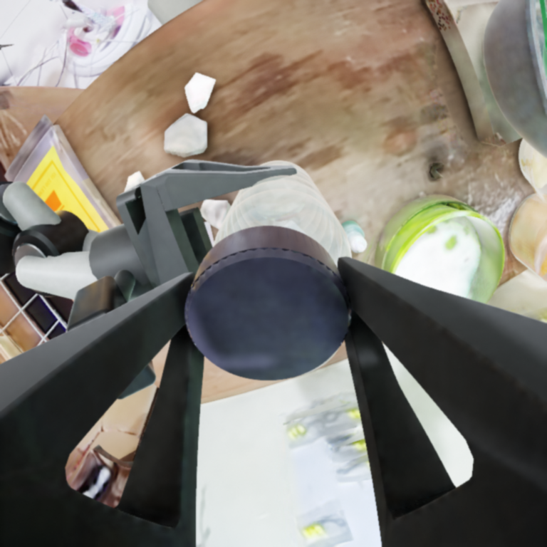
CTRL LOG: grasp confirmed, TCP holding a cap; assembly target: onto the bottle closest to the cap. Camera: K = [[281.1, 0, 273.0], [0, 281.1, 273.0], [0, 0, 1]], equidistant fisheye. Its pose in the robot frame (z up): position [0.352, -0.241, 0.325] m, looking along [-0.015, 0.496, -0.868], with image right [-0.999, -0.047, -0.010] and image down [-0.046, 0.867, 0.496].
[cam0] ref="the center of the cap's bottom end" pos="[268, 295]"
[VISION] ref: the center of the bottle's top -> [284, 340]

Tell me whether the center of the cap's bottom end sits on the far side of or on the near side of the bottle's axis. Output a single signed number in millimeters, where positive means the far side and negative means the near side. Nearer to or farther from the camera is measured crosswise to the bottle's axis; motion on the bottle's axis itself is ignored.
-19
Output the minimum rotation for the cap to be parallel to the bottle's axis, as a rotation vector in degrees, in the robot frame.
[0, 2, 0]
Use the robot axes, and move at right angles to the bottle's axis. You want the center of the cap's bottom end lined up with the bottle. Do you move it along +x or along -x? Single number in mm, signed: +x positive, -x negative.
-6
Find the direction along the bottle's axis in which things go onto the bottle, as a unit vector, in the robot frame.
[0.00, 0.00, -1.00]
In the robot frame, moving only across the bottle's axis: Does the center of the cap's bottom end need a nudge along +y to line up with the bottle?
Yes
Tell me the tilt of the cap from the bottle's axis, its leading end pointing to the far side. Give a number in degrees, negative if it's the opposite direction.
0
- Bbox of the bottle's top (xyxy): [226, 292, 342, 377]
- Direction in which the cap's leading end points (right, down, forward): [-0.02, -0.49, 0.87]
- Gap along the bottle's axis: 3 mm
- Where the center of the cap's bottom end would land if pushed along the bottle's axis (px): [268, 288]
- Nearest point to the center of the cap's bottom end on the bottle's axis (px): [284, 347]
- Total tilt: 2 deg
